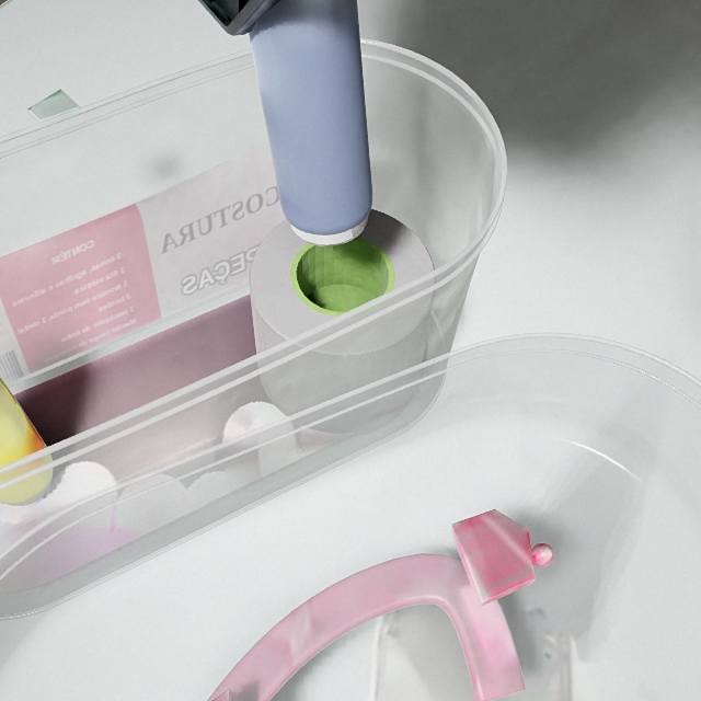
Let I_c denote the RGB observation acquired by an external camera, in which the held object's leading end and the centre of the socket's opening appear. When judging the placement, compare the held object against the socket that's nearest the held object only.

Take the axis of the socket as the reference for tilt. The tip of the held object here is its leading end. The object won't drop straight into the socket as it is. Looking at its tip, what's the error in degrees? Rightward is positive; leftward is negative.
+6.1°
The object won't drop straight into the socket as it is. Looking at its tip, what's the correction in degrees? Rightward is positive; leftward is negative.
-6.1°
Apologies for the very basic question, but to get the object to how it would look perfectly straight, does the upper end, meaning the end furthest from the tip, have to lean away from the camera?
No
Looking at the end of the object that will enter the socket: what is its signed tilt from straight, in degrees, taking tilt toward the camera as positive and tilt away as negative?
5.4°
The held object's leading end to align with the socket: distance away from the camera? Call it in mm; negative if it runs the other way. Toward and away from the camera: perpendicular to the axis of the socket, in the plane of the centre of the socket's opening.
6
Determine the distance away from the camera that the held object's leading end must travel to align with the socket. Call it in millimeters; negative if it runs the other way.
6
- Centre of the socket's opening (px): (342, 274)
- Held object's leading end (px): (329, 220)
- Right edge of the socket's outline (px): (389, 275)
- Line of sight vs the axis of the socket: 36.9 deg
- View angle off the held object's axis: 46.1 deg
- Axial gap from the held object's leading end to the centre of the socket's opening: 25 mm
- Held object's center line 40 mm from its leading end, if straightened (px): (332, 48)
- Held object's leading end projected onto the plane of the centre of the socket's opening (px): (328, 297)
